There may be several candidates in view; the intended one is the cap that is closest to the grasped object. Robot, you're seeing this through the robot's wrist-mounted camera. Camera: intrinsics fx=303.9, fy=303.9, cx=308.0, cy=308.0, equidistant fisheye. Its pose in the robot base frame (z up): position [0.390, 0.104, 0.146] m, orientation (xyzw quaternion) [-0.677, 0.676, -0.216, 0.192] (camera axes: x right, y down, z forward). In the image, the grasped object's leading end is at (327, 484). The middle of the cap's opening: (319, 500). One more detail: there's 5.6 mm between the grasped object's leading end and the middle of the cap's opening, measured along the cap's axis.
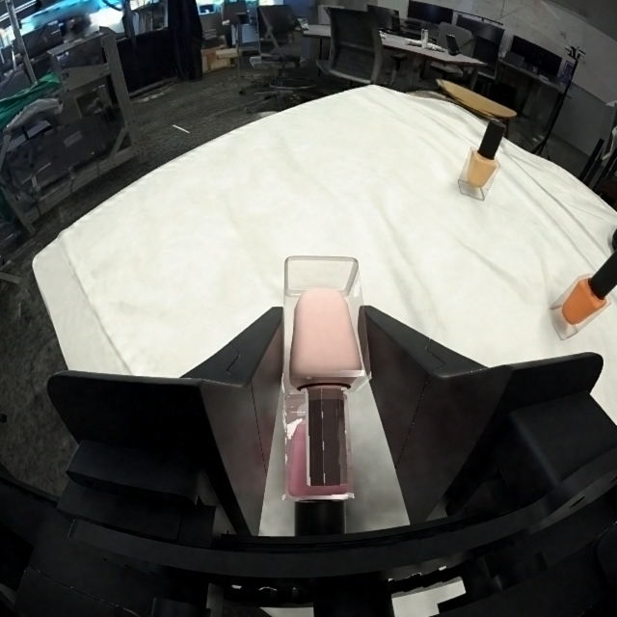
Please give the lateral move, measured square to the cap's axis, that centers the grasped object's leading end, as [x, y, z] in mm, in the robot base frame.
[0.0, 2.1, -6.0]
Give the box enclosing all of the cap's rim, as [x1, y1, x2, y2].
[298, 499, 341, 501]
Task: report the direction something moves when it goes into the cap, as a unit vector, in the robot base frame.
[-1.00, 0.00, 0.00]
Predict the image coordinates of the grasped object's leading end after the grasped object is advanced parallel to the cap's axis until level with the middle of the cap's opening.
(327, 501)
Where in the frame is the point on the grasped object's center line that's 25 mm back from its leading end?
(324, 409)
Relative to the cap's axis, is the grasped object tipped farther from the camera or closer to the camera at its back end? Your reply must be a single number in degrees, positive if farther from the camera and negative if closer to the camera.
-7
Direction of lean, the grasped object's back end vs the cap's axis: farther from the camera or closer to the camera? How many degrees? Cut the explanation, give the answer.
7° closer
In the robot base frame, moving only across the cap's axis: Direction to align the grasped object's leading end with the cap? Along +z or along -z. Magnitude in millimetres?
Can't tell exactly from this view: somewhere between 9.0 mm -z and 8.0 mm +z. I'd look again from closer, or from another side.
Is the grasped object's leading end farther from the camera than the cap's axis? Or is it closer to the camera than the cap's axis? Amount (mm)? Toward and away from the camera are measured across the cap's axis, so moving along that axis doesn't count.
Can't tell exactly from this view: probably between 17.0 mm closer and 13.0 mm farther. I'd look again from closer, or from another side.
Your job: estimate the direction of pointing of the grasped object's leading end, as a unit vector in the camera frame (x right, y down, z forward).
[0.02, 0.90, -0.44]
